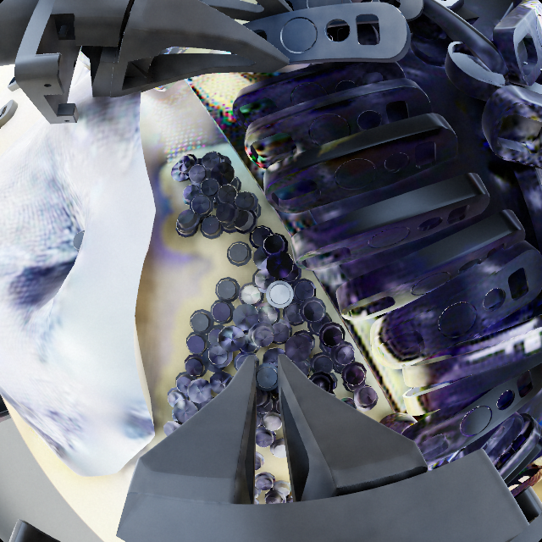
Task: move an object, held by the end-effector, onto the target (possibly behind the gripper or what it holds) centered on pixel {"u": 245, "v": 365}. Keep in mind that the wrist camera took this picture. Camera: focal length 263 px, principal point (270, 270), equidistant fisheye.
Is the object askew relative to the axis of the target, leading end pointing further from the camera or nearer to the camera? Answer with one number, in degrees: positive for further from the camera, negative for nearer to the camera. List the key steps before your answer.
Leading end at (266, 377)
10 mm back along its center line: (267, 377)
If it were straight, that would be at (266, 383)
The difference has a component of 5.9 px nearer to the camera
At about 2.18 px/mm, that's 5.9 / 2.18 = 2.7 mm
Its tail end leans asin(2.7 / 10) = 16° that way, so its leading end points further from the camera
So: 16

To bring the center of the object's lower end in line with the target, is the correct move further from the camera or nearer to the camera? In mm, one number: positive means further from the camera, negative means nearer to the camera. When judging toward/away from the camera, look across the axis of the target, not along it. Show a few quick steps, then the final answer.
Leading end at (266, 377), target at (245, 365)
Gap along the axis ≈ 6.2 mm
Pushed straight on, it lands at (266, 373)
Its miss has a component of 3.7 px further from the camera
Scale that way ≈ 1.94 px/mm
Offset = 3.7 / 1.94 = 1.9 mm
So: -1.9

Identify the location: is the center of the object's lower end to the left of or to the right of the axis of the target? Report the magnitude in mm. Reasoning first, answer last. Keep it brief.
Leading end at (266, 377), target at (245, 365)
Gap along the axis ≈ 6.2 mm
Pushed straight on, it lands at (266, 373)
Its miss has a component of 22.1 px to the right
Scale that way ≈ 2.06 px/mm
Offset = 22.1 / 2.06 = 10.7 mm
So: 10.7 mm right

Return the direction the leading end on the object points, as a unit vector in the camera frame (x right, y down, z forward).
[-0.05, 0.37, 0.93]

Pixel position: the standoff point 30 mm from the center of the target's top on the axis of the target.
(238, 384)

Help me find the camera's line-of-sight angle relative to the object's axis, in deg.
3
